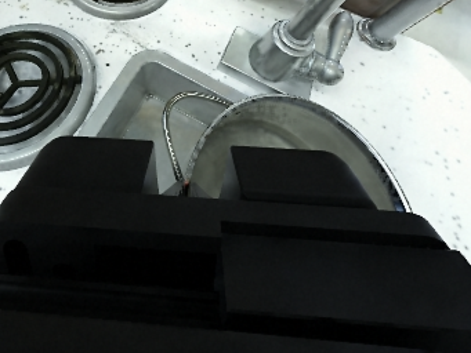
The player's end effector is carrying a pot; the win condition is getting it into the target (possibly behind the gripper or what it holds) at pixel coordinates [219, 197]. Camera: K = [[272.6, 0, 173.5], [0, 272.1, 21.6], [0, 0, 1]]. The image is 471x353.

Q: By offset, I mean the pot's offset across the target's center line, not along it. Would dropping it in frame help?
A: No
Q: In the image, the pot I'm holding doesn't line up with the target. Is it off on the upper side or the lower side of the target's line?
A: lower
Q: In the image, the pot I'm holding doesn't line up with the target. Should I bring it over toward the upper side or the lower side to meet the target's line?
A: upper
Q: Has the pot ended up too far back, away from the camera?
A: Yes
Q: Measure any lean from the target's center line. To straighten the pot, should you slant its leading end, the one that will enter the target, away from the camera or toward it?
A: away
